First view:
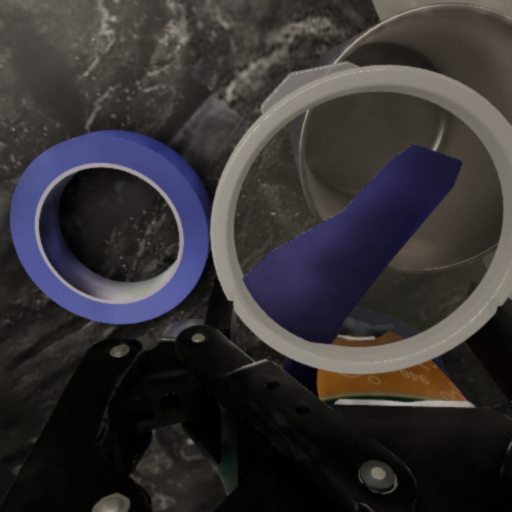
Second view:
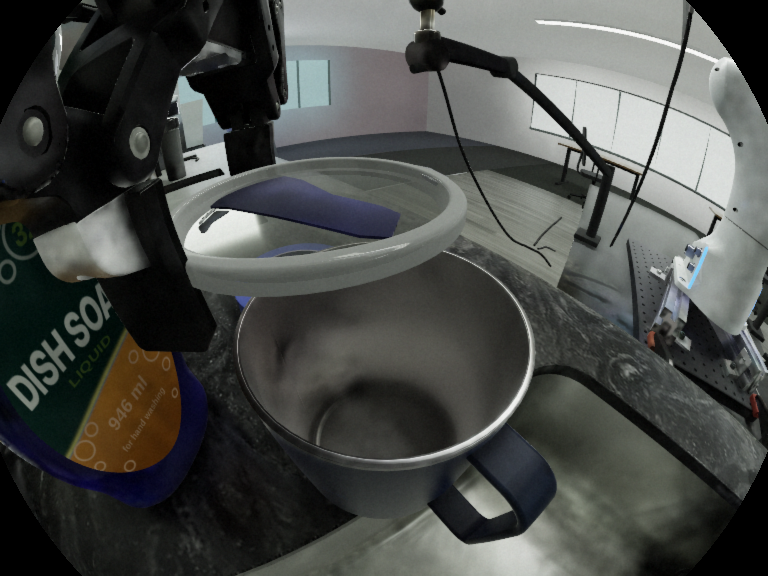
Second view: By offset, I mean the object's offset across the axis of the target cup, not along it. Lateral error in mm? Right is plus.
-20.7 mm

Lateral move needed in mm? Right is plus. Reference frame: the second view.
20.7 mm

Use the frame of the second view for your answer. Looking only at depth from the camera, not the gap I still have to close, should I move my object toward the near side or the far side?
Toward the near side.
